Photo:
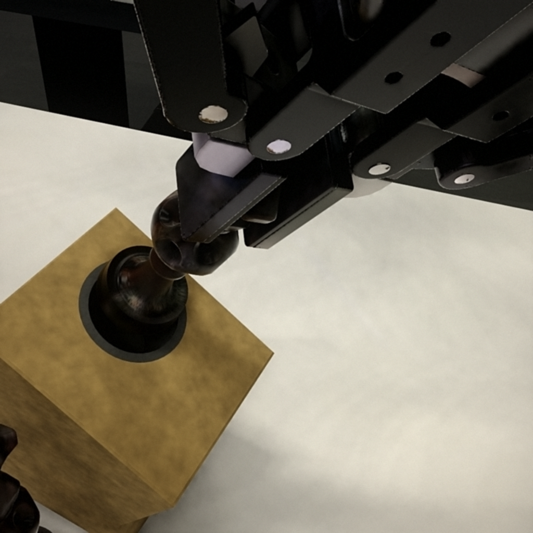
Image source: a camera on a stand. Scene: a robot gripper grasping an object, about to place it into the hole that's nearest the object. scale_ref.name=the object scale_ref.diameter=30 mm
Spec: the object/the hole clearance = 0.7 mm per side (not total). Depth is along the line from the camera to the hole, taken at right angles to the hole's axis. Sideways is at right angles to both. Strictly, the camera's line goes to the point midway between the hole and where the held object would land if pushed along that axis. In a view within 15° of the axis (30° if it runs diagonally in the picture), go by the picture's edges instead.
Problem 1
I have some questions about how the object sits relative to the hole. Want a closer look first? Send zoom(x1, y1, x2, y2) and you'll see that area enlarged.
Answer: zoom(20, 220, 220, 420)
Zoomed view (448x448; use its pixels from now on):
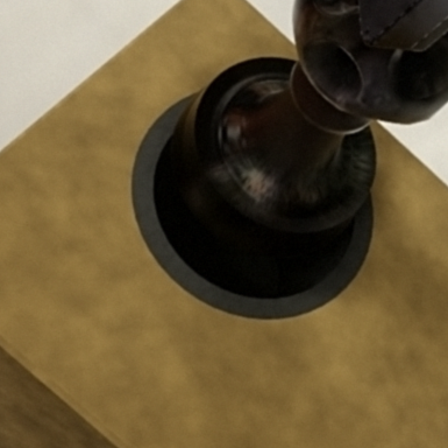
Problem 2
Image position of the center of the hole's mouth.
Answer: (258, 198)
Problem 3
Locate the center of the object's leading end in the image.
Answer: (266, 166)
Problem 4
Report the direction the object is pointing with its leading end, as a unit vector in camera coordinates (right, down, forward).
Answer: [-0.52, 0.43, 0.73]
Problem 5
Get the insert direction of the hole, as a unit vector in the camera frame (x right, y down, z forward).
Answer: [-0.52, 0.44, 0.74]
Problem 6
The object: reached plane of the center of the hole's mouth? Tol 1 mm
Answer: yes
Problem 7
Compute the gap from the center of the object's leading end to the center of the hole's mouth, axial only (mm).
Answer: 0.6 mm
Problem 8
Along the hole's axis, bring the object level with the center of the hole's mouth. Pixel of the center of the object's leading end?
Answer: (265, 168)
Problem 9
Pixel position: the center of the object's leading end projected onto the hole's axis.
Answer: (259, 196)
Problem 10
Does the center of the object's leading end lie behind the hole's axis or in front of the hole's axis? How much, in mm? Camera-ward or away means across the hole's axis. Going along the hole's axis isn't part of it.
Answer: behind, 4.8 mm
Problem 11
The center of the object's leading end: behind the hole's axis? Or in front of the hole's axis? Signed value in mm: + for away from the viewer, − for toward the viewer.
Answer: 4.8
